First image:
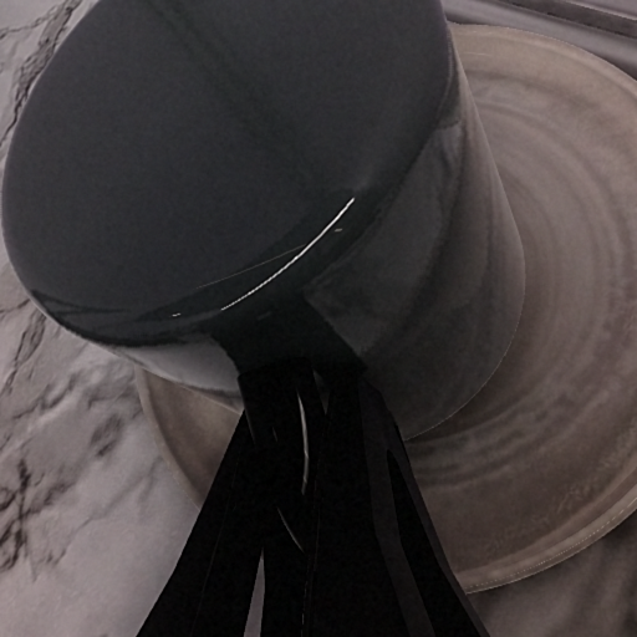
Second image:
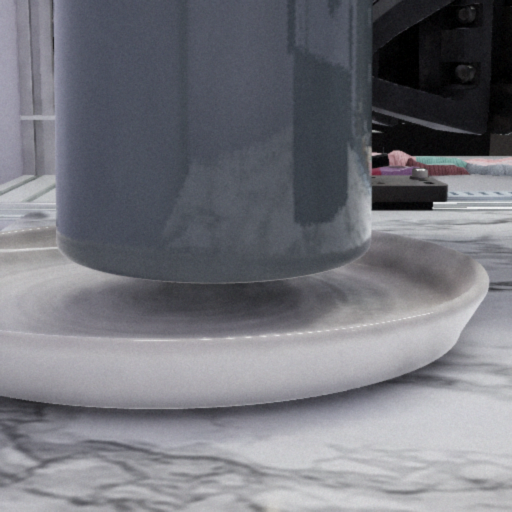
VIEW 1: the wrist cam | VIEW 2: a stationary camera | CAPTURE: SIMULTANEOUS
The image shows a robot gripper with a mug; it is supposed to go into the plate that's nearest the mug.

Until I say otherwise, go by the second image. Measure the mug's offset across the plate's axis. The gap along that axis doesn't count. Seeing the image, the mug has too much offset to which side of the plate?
The right

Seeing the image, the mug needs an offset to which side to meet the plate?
The left

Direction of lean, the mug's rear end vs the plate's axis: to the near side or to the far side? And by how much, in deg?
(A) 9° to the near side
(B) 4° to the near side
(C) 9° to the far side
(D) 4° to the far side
B

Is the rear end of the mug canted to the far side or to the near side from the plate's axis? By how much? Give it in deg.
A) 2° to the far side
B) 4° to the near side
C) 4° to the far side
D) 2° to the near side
B
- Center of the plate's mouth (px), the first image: [382, 269]
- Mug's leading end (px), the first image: [357, 289]
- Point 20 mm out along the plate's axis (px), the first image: [364, 242]
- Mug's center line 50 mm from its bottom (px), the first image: [281, 205]
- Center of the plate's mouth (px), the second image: [182, 259]
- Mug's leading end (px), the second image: [214, 241]
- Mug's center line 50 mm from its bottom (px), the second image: [214, 77]
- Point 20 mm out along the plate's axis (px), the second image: [181, 195]
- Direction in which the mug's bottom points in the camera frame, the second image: [-0.01, 0.97, 0.25]
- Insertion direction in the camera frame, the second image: [0.00, 0.98, 0.18]
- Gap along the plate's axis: 5.7 mm
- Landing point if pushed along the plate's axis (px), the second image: [215, 259]
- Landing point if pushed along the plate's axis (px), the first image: [362, 295]

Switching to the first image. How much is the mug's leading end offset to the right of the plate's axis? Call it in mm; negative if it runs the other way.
-6.5

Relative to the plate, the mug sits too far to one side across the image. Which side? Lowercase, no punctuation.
left
